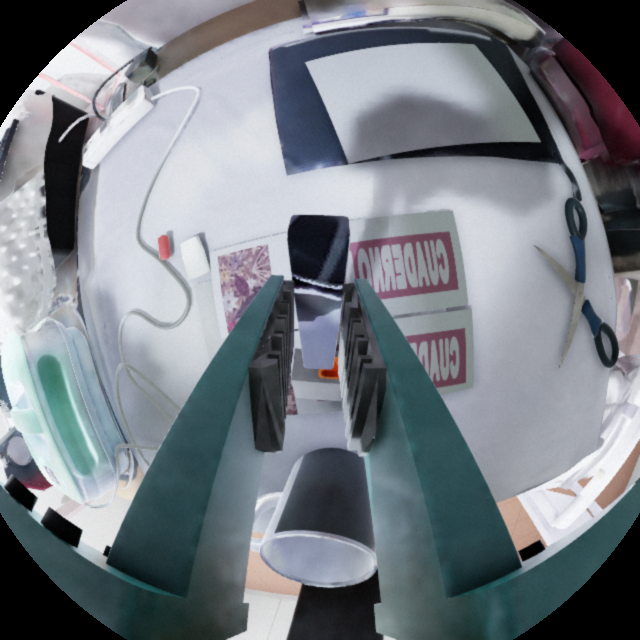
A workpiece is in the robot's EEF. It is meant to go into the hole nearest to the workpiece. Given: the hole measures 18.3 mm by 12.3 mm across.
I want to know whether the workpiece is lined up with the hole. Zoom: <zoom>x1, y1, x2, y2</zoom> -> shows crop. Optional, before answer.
<zoom>260, 290, 380, 410</zoom>
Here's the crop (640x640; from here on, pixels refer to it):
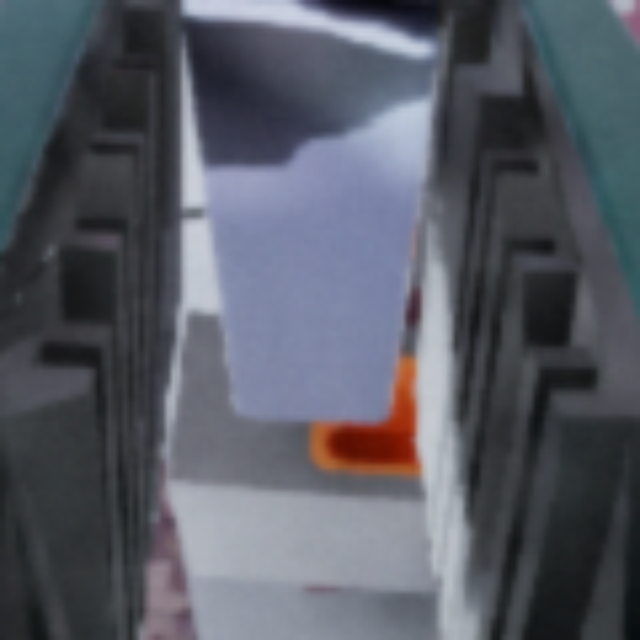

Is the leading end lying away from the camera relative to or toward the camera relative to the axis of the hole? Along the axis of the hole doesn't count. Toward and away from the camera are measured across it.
toward

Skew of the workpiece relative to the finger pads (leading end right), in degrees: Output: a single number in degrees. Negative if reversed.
+2
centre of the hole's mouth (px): (408, 415)
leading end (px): (313, 379)
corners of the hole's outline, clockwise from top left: (332, 360), (489, 371), (486, 470), (324, 460)
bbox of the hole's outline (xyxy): [324, 360, 489, 470]
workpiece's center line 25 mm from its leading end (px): (314, 272)
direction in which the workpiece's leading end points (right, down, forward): [0.00, 0.51, 0.86]
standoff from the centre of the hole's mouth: 16.1 mm
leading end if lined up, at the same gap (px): (419, 361)
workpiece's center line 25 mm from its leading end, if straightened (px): (317, 271)
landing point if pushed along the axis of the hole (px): (312, 432)
